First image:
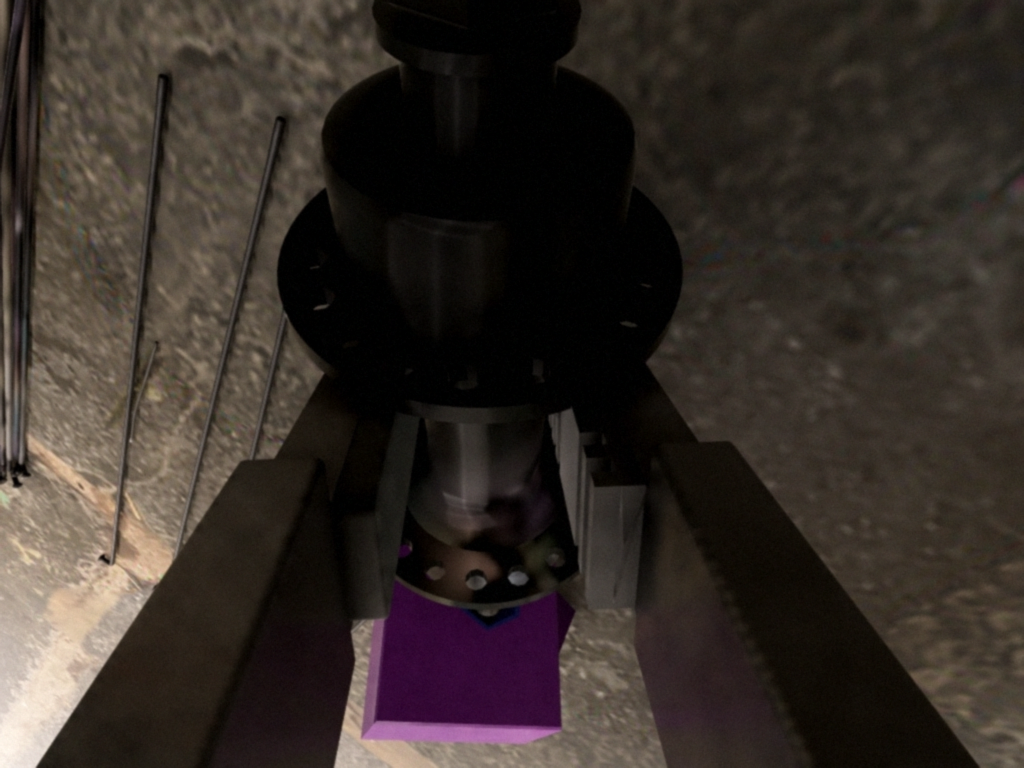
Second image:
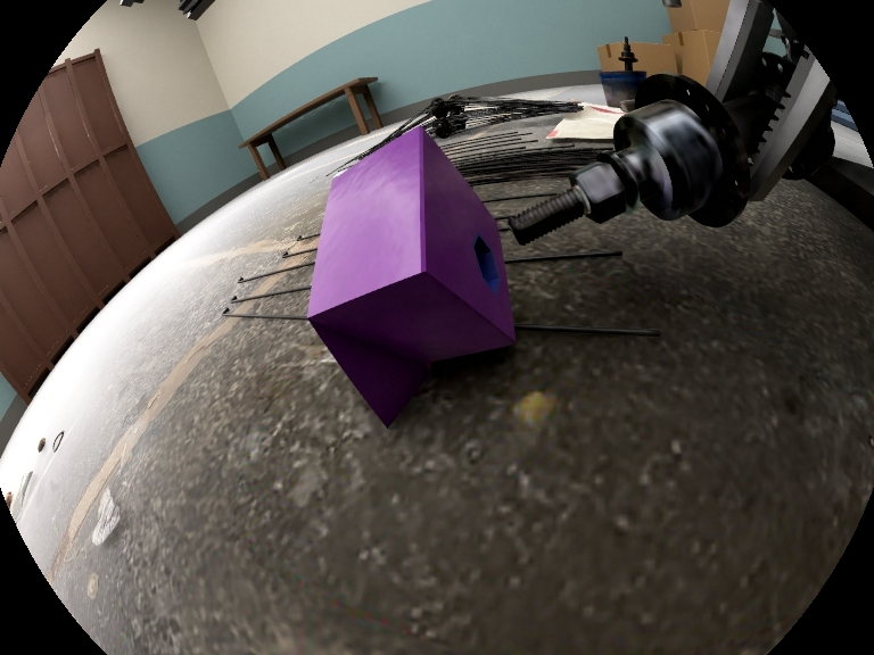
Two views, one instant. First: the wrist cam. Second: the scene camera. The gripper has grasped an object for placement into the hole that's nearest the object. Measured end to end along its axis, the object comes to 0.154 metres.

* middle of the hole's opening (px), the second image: x=487, y=263
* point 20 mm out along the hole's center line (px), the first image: x=513, y=567
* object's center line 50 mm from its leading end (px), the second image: x=677, y=155
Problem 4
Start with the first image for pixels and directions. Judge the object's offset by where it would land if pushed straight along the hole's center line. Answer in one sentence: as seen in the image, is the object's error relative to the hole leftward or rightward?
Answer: Its error is leftward.
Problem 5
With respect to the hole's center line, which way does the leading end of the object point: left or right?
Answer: right
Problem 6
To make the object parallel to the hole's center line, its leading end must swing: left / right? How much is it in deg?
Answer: left, 15°
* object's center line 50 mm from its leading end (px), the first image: x=486, y=489
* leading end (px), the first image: x=488, y=600
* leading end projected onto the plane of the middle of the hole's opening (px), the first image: x=478, y=611
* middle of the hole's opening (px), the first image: x=490, y=593
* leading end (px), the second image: x=513, y=233
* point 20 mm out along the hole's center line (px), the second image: x=563, y=239
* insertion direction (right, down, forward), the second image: [-0.85, 0.23, 0.48]
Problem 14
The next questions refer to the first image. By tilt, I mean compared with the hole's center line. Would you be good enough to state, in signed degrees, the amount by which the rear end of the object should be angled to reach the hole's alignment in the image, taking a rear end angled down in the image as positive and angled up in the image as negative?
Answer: +5°
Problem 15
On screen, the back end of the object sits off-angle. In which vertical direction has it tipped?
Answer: Up
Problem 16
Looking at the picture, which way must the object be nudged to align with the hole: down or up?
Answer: Up
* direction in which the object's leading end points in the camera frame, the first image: [-0.02, 0.63, 0.78]
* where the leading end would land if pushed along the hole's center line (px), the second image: x=478, y=245
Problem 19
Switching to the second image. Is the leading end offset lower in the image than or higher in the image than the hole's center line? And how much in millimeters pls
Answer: higher, 4.9 mm
